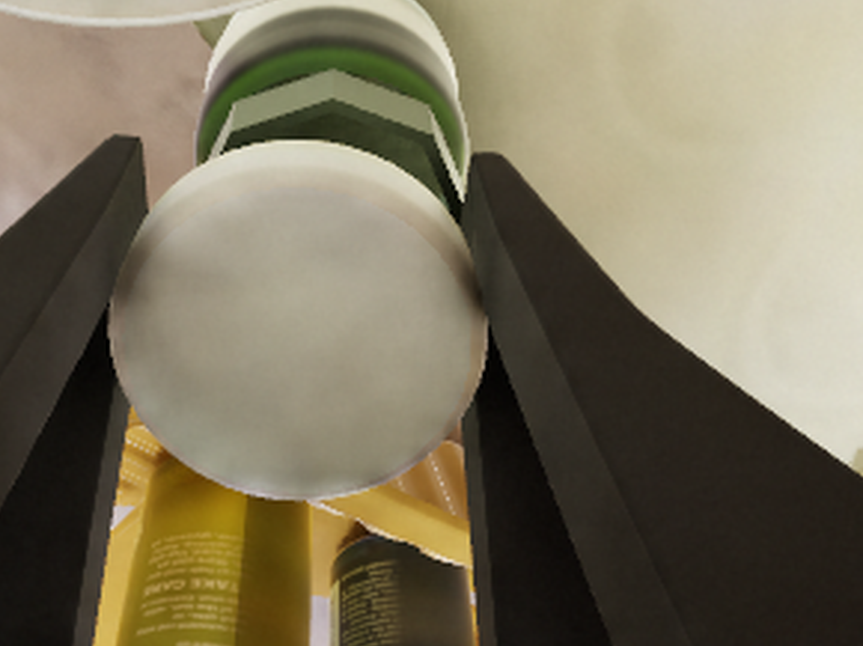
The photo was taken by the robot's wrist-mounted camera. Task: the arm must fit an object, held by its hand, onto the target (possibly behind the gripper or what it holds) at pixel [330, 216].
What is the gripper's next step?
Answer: Tilt the object's back end 16° away from the viewer, pivoting on its leading end. Move the object 3 mm to the right and 2 mm toward the viewer. Then slide it straight on.
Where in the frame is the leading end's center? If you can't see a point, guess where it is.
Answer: (300, 308)
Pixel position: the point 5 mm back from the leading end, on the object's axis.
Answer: (298, 330)
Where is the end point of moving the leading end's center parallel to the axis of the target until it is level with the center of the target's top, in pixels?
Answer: (303, 229)
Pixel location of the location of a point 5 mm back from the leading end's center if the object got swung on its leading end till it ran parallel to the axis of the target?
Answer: (298, 343)
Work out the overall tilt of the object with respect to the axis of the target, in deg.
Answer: 16°
